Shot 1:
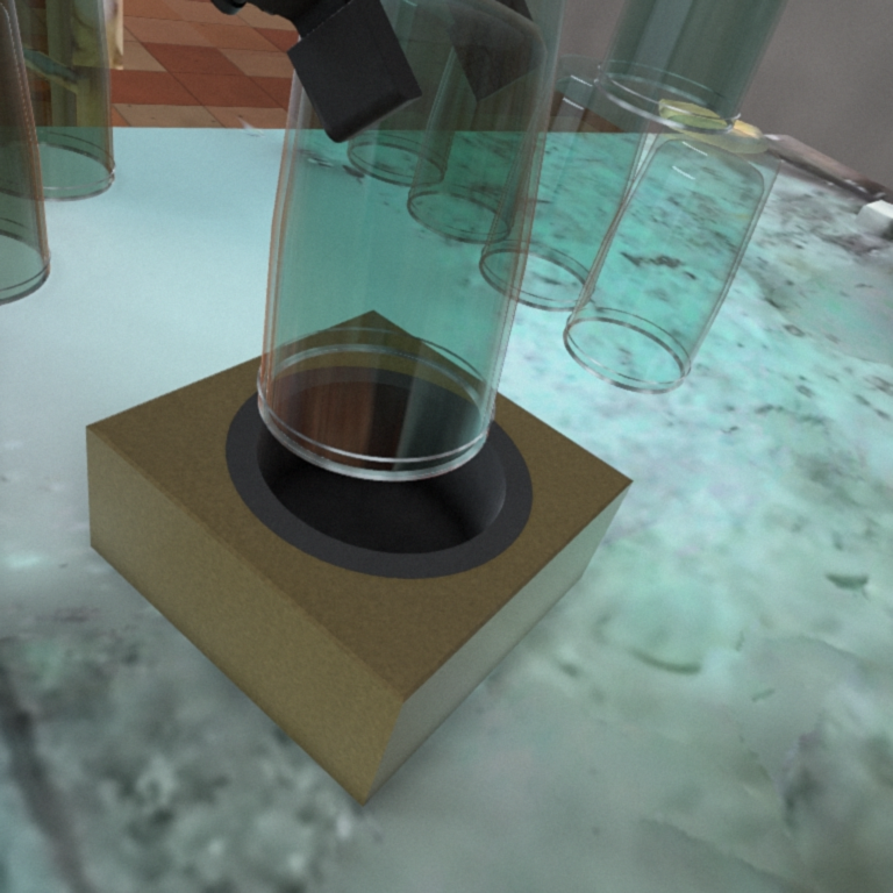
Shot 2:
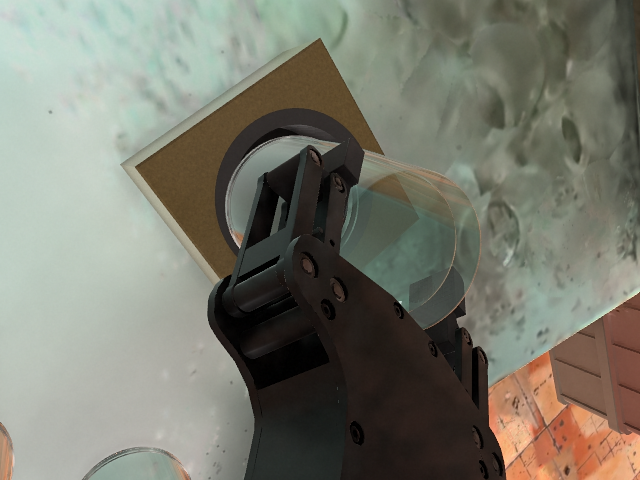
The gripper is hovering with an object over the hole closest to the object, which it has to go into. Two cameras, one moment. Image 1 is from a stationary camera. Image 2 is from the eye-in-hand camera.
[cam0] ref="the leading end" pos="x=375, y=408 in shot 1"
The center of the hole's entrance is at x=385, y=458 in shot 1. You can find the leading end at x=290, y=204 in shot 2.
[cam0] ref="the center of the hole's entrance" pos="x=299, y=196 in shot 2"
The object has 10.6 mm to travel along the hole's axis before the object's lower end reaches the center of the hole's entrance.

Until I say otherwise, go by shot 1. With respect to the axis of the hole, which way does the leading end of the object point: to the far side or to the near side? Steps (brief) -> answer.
If it were straight, the object would be seen about 53° from end-on
It's seen about 56° from end-on
Its rear end leans 56 - 53 = 3° to the far side, so its leading end points to the near side
Final answer: Near side
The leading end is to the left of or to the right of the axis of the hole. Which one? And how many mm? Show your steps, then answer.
Leading end at x=375, y=408, hole at x=385, y=458
Gap along the axis ≈ 10.6 mm
Pushed straight in, it lands at x=368, y=436
Its miss has a component of 21.1 px left
Scale that way ≈ 3.52 px/mm
Offset = 21.1 / 3.52 = 6.0 mm
Final answer: Left, 6.0 mm
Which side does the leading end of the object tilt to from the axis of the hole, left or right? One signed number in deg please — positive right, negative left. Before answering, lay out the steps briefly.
Leading end at x=375, y=408
50 mm back along its center line: x=401, y=239
If it were straight, that would be at x=415, y=247
The difference has a component of 15.8 px left
At about 4.14 px/mm, that's 15.8 / 4.14 = 3.8 mm
Its rear end leans asin(3.8 / 50) = 4° that way, so its leading end points right
Final answer: 4
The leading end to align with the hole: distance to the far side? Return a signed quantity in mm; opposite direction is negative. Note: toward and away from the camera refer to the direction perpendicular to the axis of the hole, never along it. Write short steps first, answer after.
Shot 1: leading end at x=375, y=408, hole at x=385, y=458
Shot 2: leading end at x=290, y=204, hole at x=299, y=196
Let g be the gap along the axis, d the offset away from shot 1's camera, and s the offset to the right in shot 1
s ≈ -6.0 mm
In shot 1 it looks 12.9 mm out along the axis: 0.76 g + 0.65 d + 0.01 s = 12.9
In shot 2 it looks -3.3 mm out along the axis: 0.43 g - 0.89 d + 0.19 s = -3.3
Solving: g = 10.6 mm, d = 7.5 mm
Final answer: -7.5
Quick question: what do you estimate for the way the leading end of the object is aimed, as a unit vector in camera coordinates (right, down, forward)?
[-0.18, 0.79, 0.58]
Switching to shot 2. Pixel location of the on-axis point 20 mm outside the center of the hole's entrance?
x=317, y=199
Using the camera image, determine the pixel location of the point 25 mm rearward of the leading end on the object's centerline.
x=310, y=212
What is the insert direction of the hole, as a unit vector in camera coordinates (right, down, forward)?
[-0.45, -0.14, 0.88]
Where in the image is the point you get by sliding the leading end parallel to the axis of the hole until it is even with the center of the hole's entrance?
x=282, y=202
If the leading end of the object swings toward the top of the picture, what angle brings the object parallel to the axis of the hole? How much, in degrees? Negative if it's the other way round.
-4
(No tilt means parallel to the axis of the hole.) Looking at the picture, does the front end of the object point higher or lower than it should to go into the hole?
higher
